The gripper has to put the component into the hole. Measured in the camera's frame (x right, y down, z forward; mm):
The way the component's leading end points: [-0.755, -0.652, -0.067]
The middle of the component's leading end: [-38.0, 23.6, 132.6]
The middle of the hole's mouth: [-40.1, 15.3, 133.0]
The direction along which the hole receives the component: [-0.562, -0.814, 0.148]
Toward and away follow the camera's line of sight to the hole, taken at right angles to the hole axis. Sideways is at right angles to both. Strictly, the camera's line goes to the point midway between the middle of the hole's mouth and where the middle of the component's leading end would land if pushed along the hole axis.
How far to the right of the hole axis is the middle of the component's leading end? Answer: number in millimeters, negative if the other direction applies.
-2.6

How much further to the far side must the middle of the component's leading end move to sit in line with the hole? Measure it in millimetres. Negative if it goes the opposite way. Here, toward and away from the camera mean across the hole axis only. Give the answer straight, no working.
-1.7

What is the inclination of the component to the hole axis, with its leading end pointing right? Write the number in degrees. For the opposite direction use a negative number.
-18

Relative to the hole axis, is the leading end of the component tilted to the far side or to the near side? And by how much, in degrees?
near side, 7°
